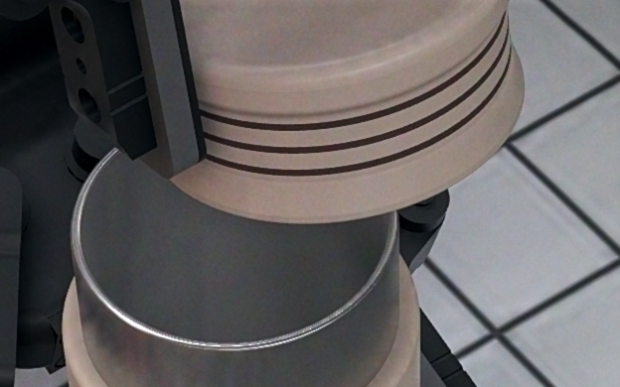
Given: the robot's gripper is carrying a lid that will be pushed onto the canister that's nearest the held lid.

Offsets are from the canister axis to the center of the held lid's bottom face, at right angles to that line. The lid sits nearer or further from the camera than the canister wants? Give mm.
Further, 10.4 mm.
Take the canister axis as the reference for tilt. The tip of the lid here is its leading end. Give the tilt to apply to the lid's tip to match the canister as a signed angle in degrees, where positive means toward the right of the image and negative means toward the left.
-5°
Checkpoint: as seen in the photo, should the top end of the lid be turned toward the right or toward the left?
right
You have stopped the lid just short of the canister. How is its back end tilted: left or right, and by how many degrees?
Left, 5°
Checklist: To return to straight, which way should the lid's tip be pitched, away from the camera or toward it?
The tip should be pitched 10° away from the camera.
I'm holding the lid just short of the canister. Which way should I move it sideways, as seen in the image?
Left.
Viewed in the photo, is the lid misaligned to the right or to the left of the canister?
Right
